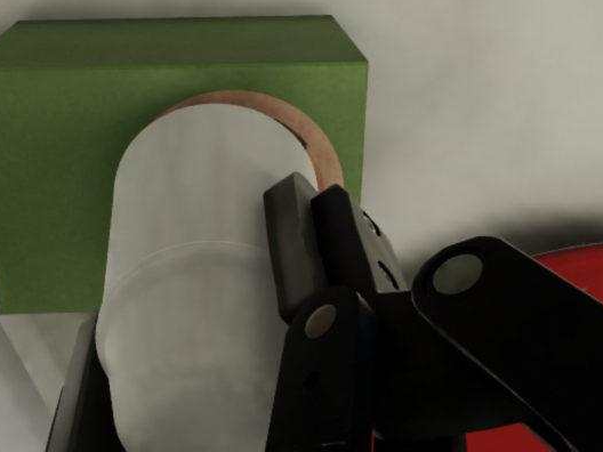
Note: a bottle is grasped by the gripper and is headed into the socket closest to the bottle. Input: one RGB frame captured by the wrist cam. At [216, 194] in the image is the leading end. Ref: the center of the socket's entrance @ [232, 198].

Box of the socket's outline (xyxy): [139, 110, 324, 278]
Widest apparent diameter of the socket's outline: 185 px
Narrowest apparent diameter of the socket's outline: 168 px
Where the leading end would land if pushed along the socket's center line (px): [215, 165]
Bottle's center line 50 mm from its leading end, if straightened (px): [219, 318]
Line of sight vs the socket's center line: 25°
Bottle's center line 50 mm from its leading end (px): [213, 348]
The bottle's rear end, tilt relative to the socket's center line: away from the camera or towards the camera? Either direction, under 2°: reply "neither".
Away
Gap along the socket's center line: 17.6 mm
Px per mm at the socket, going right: 4.0
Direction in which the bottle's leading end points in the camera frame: [-0.02, -0.50, 0.87]
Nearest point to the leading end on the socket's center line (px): [235, 229]
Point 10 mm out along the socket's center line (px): [234, 215]
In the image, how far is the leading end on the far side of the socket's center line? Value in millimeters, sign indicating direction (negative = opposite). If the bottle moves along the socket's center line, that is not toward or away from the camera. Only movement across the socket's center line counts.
-9.2
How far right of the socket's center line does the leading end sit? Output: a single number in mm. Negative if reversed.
-3.8
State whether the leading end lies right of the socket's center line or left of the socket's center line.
Left
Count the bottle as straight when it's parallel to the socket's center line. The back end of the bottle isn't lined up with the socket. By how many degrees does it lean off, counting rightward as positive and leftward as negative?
-2°
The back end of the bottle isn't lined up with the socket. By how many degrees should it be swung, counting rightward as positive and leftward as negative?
+2°
